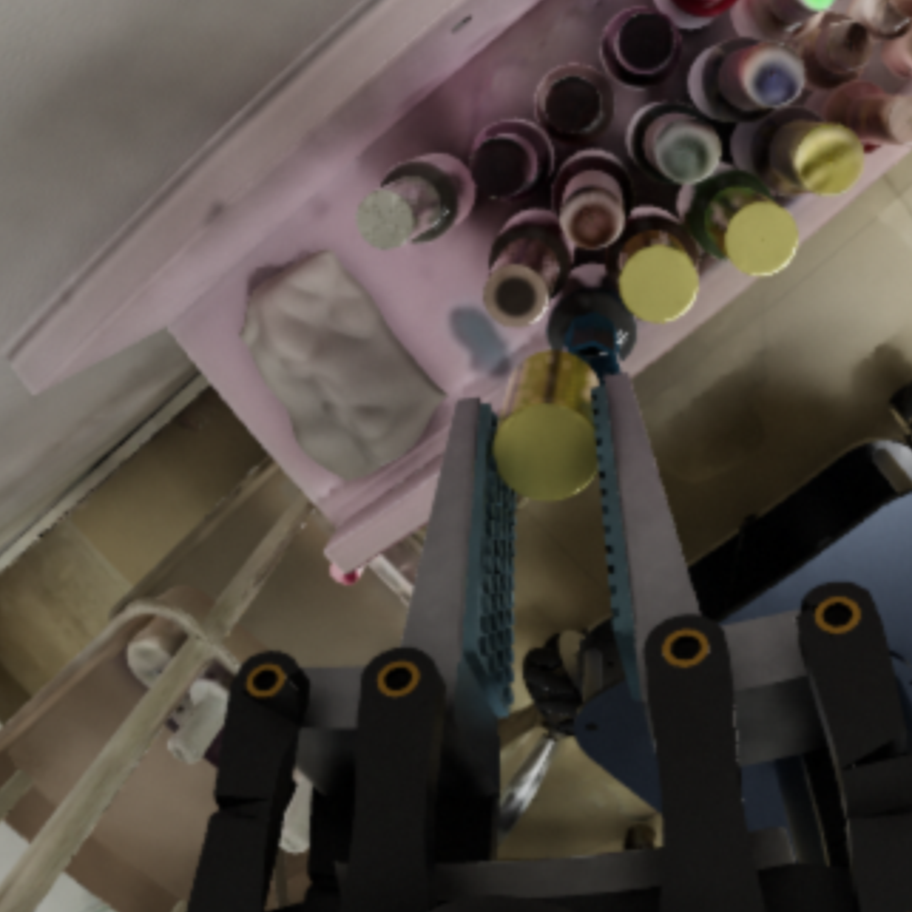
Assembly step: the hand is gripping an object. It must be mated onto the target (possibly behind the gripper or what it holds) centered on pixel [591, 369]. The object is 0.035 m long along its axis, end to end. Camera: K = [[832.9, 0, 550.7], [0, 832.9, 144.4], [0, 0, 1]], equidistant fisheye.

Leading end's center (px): (553, 393)
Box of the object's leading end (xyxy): [507, 349, 600, 436]
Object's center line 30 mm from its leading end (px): (548, 443)
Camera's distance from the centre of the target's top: 22.6 cm
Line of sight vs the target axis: 18.1°
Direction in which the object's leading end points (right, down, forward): [0.04, -0.03, 1.00]
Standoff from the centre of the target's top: 36 mm
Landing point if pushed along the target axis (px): (560, 348)
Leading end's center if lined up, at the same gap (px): (589, 417)
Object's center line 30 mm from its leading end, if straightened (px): (545, 445)
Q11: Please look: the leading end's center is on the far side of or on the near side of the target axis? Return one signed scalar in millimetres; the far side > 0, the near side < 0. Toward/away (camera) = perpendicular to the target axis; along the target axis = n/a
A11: -5
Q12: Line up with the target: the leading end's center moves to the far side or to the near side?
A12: Far side
